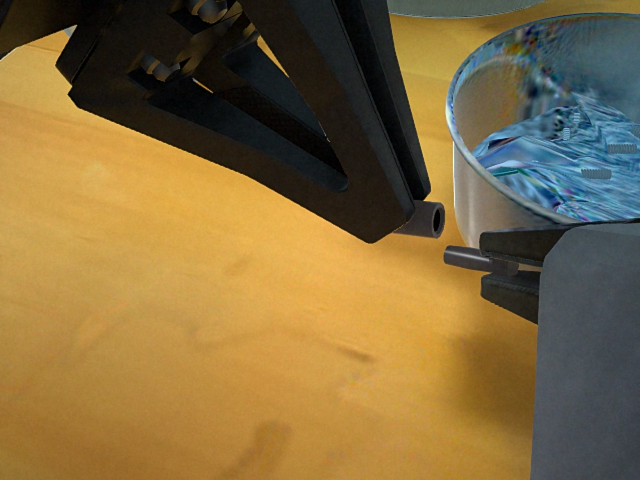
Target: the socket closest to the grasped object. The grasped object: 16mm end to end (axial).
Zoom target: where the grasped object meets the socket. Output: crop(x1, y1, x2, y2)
crop(410, 180, 560, 330)
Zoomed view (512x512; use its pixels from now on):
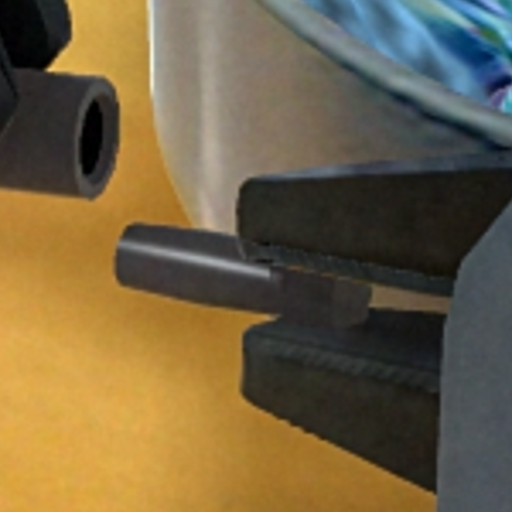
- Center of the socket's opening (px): [96, 138]
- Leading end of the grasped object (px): [130, 255]
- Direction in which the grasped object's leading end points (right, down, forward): [-0.79, -0.14, 0.60]
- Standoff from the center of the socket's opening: 3 mm
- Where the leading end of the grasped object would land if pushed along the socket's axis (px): [86, 248]
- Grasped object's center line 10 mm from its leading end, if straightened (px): [272, 277]
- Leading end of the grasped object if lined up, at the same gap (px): [140, 144]
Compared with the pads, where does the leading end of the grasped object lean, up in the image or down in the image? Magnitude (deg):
3 deg up
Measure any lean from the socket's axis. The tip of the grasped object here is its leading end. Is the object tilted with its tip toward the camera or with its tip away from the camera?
It's tilted 6° with its tip away from the camera.
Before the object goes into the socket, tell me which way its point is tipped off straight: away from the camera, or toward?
Away
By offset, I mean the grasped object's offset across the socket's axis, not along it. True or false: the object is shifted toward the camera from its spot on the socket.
False
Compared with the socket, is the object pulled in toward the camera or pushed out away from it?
Pushed out
